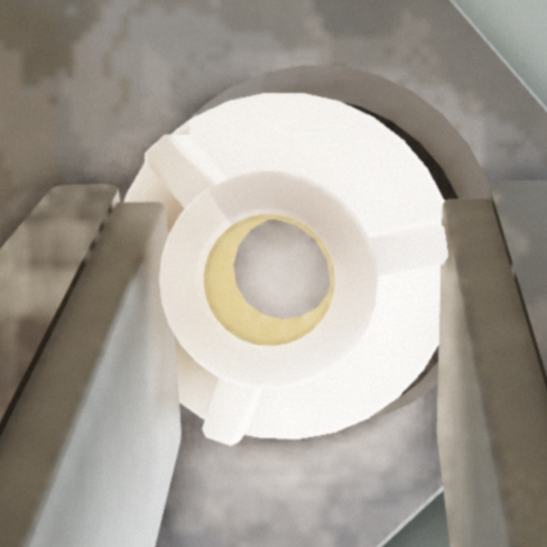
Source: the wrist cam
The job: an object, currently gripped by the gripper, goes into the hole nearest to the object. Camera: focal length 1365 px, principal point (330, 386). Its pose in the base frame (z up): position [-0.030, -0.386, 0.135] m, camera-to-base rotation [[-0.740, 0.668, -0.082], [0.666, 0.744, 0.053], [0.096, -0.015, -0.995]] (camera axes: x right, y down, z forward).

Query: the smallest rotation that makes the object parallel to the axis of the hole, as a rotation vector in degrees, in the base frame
[2, -11, 0]
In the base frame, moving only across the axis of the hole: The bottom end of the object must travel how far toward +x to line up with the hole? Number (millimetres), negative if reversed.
-4.1
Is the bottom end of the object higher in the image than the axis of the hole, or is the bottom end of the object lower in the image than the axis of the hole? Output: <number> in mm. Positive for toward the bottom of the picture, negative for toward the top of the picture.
2.5
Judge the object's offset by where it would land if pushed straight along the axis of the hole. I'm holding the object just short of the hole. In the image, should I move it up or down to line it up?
up
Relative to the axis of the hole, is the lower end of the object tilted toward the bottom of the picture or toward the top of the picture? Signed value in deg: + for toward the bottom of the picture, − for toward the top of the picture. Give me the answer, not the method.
-8.3
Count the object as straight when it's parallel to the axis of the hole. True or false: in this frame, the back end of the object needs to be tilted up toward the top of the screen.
True
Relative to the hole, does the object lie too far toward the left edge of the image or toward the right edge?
It lies too far toward the left edge.
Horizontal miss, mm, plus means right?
-3.3 mm
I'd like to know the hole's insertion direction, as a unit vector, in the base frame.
[0.00, 0.00, -1.00]
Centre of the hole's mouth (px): (322, 245)
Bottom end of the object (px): (285, 267)
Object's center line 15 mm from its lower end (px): (272, 278)
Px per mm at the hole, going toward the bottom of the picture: 13.0
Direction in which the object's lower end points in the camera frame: [0.02, -0.13, 0.99]
